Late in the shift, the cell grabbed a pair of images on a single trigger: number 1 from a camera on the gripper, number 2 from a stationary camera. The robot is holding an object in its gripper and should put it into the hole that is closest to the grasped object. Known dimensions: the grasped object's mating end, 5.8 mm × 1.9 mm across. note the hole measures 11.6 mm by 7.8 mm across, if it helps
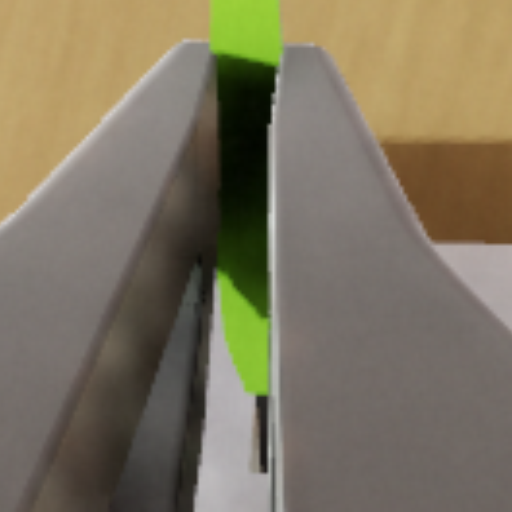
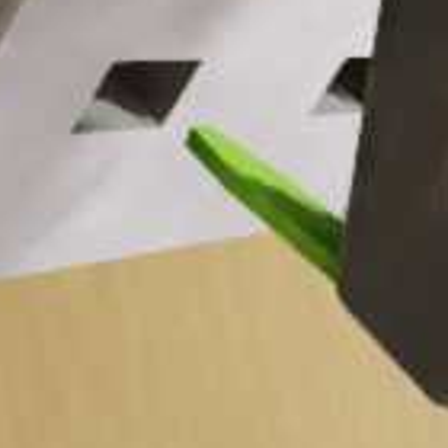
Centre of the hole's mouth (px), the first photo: x=324, y=432
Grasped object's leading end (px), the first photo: x=259, y=383
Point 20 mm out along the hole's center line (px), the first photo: x=316, y=245
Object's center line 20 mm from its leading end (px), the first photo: x=248, y=217
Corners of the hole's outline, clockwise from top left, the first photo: x=255, y=391, x=396, y=393, x=397, y=475, x=248, y=472
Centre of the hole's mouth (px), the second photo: x=138, y=96
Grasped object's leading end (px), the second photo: x=195, y=134
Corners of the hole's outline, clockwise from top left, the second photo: x=113, y=61, x=203, y=60, x=161, y=127, x=70, y=134
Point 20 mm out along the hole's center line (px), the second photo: x=289, y=251
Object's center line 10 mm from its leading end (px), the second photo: x=273, y=197
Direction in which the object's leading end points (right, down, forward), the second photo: [-0.74, -0.55, 0.38]
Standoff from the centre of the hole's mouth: 3.7 mm
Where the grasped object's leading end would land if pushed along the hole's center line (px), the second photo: x=169, y=107
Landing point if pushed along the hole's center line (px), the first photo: x=261, y=415

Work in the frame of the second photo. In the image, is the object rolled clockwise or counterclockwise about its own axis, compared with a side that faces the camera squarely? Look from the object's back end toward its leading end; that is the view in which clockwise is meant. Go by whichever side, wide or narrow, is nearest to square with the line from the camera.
Counterclockwise

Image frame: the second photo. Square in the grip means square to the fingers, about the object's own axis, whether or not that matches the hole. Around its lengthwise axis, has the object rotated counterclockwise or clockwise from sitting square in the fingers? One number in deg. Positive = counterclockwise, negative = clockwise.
2.3

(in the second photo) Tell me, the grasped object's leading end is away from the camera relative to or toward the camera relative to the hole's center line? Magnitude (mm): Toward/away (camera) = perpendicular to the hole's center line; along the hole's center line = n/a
Away, 5.2 mm

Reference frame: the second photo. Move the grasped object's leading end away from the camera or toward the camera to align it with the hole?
Toward

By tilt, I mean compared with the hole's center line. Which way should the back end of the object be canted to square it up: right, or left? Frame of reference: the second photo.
It should be canted left.

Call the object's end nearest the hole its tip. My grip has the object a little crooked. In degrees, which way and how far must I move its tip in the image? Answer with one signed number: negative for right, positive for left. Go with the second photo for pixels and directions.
-5.7°

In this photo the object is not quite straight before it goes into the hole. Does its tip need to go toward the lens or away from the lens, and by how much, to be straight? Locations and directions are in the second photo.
Toward the lens, 4.2°

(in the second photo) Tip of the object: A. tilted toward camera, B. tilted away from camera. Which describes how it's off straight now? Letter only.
B

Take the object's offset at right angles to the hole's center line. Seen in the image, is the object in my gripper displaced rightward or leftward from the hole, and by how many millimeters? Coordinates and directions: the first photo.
Leftward, 5.0 mm

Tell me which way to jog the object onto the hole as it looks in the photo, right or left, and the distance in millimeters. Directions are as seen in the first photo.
Right, 5.0 millimeters
